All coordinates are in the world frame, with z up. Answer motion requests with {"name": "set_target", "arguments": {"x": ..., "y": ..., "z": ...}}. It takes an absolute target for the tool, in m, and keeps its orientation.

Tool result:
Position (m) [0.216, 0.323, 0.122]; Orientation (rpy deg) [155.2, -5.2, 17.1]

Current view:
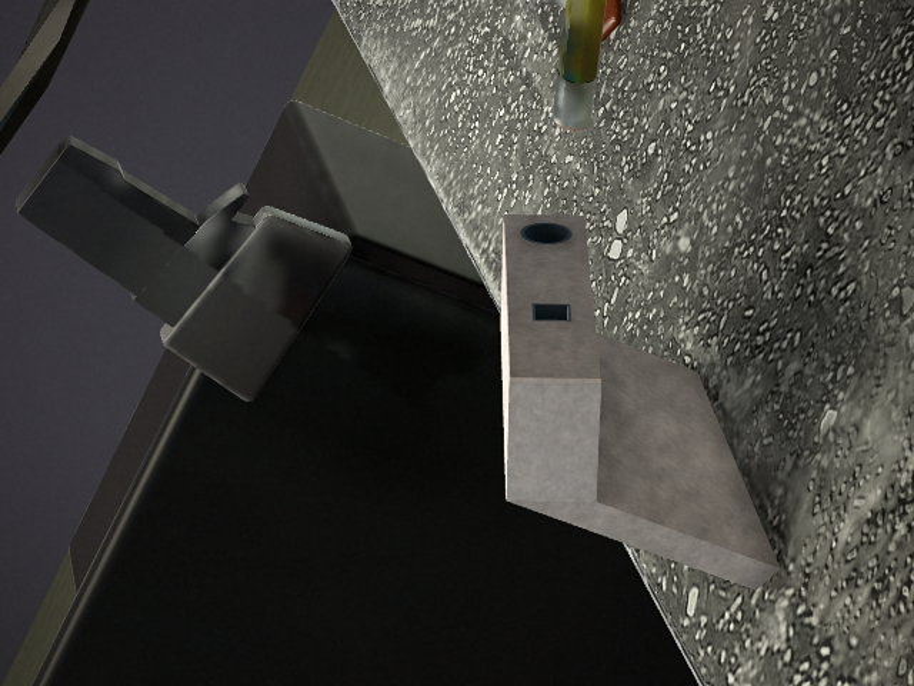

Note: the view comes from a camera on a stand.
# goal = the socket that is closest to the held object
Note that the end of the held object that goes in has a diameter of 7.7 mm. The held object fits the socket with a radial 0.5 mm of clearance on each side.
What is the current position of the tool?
[0.216, 0.323, 0.122]
